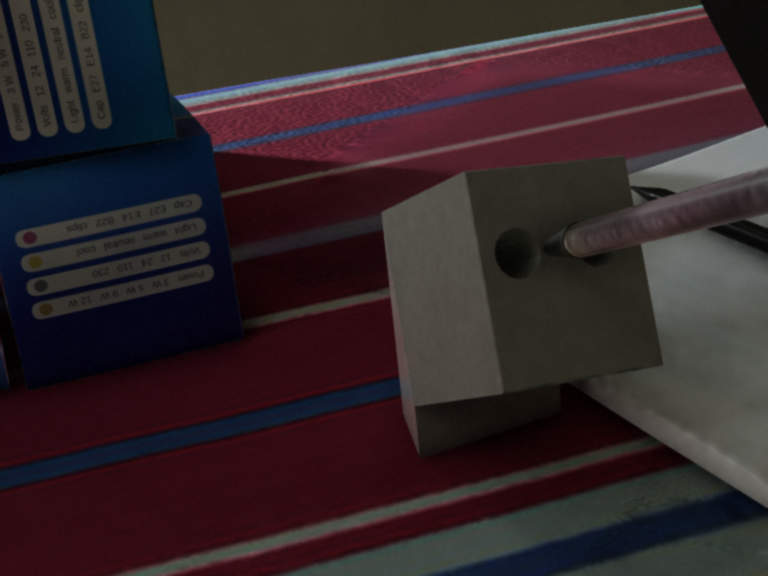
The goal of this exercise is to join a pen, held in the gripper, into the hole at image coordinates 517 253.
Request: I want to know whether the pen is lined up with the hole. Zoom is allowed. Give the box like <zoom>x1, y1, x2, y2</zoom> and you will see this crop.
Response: <zoom>490, 140, 680, 330</zoom>
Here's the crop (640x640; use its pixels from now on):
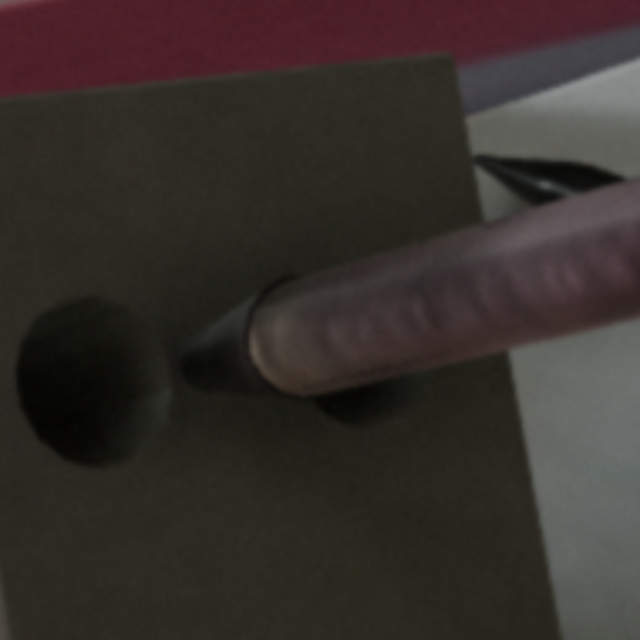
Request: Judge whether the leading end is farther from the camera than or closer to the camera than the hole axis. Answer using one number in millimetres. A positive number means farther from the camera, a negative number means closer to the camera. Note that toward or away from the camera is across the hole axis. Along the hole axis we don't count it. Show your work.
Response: Leading end at (202, 365), hole at (94, 381)
Gap along the axis ≈ 1.0 mm
Pushed straight in, it lands at (194, 367)
Its miss has a component of 99.5 px farther from the camera
Scale that way ≈ 13.07 px/mm
Offset = 99.5 / 13.07 = 7.6 mm
Final answer: 7.6
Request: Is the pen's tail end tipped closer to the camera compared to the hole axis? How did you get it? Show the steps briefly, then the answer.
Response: If it were straight, the pen would be seen about 31° from end-on
It's seen about 23° from end-on
Its tail end leans 31 - 23 = 8° closer to the camera, so its leading end points farther from the camera
Final answer: yes
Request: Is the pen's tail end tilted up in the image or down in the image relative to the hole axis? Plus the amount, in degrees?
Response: 1° down
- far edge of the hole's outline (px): (167, 357)
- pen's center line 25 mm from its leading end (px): (355, 324)
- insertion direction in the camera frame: [-0.38, 0.14, 0.91]
